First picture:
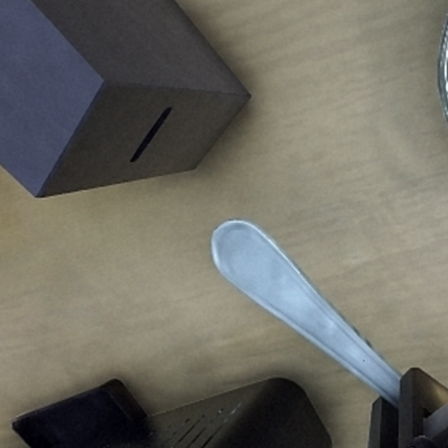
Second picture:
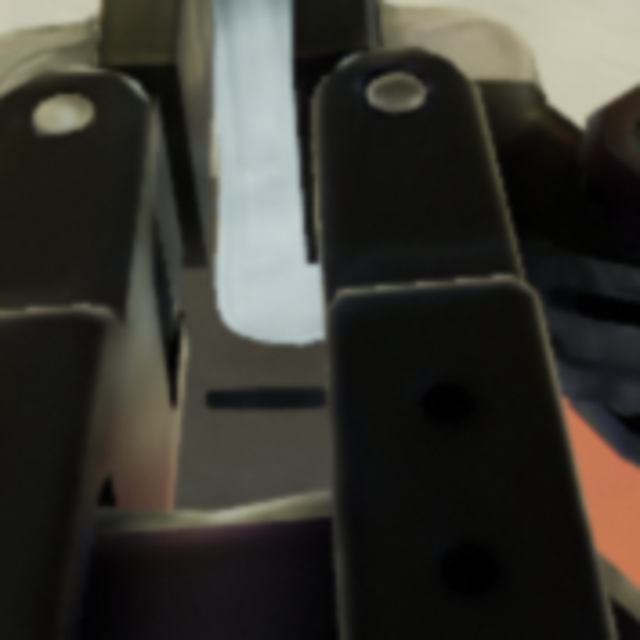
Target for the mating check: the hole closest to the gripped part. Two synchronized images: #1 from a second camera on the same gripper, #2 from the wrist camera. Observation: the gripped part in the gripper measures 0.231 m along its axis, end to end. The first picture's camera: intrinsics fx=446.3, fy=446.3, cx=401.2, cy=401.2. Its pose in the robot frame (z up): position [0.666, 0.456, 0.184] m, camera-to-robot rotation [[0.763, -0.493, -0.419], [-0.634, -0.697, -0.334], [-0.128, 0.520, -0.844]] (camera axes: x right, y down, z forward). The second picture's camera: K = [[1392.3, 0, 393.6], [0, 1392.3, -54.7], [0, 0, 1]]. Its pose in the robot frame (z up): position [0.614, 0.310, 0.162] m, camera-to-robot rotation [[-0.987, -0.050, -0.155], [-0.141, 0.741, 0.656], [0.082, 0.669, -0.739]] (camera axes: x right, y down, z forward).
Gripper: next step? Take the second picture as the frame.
Tilt the gripped part's rear end 8 deg right and 6 deg away from the camera, pivoting on its leading end. Shift the gripped part 2.5 mm left and 7.5 mm away from the camera. Then guide it straight in.
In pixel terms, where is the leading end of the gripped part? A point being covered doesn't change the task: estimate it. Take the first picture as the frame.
(216, 230)
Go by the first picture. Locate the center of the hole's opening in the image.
(150, 135)
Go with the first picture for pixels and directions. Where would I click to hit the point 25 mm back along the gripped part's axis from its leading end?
(282, 289)
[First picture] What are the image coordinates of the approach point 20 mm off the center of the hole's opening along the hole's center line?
(205, 195)
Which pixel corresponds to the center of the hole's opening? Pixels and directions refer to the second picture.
(272, 398)
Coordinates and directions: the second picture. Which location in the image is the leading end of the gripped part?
(299, 336)
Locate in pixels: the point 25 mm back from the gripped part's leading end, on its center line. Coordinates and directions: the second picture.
(288, 242)
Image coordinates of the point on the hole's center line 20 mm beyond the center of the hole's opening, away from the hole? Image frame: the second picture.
(284, 328)
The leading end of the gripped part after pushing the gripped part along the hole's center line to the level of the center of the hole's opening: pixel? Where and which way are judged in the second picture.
(281, 444)
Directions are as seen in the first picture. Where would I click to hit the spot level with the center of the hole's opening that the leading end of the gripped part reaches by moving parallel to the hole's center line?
(131, 139)
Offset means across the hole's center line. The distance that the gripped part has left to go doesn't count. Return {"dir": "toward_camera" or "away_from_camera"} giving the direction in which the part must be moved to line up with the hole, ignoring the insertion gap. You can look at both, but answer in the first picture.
{"dir": "away_from_camera"}
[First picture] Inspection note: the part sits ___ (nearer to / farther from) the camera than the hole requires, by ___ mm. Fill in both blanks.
Nearer to, 6.3 mm
